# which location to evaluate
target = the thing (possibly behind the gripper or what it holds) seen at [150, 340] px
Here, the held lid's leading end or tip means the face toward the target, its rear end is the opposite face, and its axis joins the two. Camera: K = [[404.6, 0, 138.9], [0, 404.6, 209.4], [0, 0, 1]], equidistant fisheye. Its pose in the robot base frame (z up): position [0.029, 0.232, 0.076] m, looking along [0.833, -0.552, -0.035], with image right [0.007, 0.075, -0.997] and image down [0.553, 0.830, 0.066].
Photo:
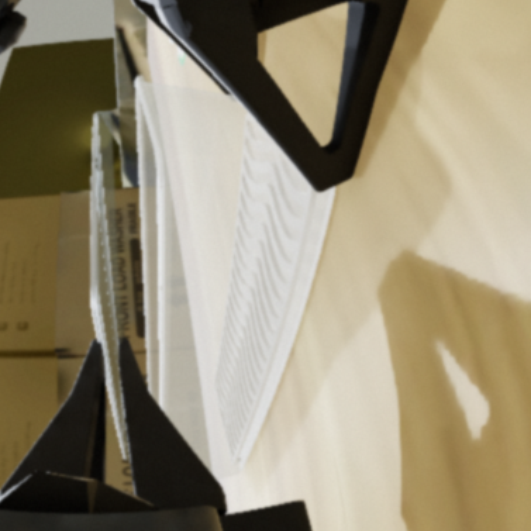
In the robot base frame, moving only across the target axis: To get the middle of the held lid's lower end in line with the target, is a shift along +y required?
Yes
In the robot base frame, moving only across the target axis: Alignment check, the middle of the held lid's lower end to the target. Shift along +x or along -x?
-x
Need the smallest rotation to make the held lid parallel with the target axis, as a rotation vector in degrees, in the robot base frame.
[0, 1, 0]
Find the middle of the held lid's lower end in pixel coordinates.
(124, 342)
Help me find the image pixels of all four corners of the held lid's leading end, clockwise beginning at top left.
(111, 105), (126, 354), (133, 460), (119, 302)
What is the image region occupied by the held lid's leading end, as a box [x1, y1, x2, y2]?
[111, 105, 133, 460]
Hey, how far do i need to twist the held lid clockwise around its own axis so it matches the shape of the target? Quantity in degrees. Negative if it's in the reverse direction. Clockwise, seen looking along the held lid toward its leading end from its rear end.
-14
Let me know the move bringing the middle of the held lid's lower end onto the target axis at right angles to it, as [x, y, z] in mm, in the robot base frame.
[-30.6, 7.8, 0.0]
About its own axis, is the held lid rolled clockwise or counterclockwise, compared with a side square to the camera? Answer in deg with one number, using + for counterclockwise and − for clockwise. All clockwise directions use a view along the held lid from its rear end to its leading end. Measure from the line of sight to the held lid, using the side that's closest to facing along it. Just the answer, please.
+26
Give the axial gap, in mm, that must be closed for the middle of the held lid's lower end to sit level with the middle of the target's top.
16.4 mm
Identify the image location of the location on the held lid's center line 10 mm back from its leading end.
(109, 343)
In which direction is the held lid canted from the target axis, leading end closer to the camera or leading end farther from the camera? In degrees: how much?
Farther, 1 degree
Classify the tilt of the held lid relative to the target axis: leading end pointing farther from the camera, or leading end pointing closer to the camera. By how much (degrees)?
Farther, 1 degree
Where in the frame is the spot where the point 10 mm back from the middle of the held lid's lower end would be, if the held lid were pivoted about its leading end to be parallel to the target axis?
(109, 343)
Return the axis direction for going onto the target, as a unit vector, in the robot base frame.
[0.00, 0.00, -1.00]
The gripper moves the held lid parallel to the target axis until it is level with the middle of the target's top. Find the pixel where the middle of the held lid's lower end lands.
(149, 341)
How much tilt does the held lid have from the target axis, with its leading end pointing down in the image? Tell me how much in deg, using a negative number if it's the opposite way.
0
